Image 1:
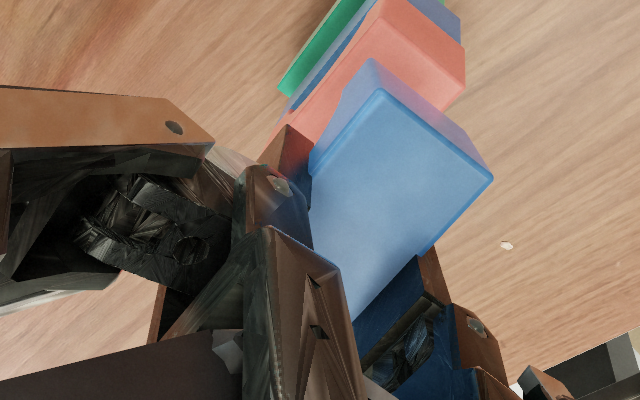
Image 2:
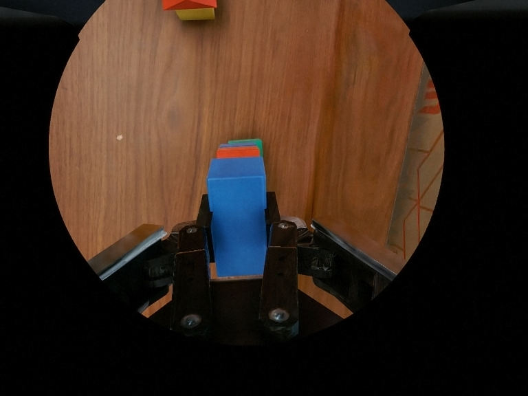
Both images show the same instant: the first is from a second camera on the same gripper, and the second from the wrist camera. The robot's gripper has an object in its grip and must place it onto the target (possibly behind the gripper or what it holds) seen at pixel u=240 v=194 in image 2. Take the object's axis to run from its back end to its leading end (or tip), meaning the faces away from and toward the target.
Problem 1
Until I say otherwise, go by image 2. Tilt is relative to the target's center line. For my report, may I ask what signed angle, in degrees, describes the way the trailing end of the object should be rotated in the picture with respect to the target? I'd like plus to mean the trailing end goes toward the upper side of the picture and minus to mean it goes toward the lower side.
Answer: +13°

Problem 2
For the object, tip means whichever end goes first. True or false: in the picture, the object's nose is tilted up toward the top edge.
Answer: True

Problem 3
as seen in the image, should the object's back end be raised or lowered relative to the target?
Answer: it should be raised.

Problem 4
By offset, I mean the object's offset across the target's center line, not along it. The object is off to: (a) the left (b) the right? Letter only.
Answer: a

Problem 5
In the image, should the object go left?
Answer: No
